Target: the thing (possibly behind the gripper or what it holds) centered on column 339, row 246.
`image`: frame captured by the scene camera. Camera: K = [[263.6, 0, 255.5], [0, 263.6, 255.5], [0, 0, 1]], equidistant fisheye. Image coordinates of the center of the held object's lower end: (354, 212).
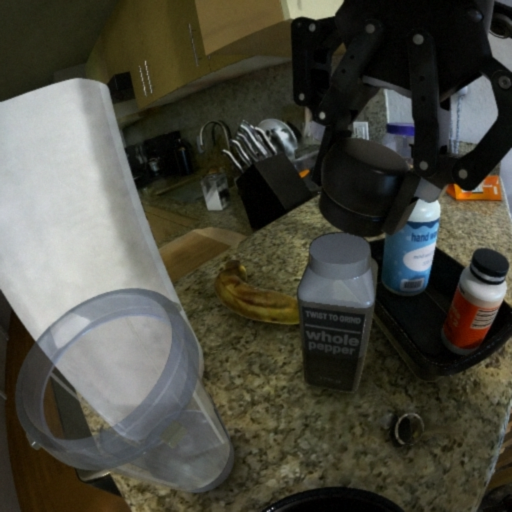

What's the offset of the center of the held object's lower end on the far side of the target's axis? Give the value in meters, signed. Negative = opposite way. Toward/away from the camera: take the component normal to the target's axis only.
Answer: 0.0045
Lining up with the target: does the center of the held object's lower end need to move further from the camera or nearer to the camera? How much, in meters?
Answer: nearer, 0.0045 m
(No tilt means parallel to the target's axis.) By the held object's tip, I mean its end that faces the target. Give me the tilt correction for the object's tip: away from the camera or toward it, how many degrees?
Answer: Toward the camera, 12°
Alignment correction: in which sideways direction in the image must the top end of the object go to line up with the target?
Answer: Left
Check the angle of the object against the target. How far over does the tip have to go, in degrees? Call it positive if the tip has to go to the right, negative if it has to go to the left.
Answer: +16°
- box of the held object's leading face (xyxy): [318, 191, 388, 238]
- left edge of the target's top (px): (308, 246)
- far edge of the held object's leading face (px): (354, 193)
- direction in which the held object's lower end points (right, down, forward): [-0.04, 0.67, 0.74]
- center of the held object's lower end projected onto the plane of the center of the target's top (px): (354, 243)
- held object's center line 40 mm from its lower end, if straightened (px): (351, 149)
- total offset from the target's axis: 0.0107 m
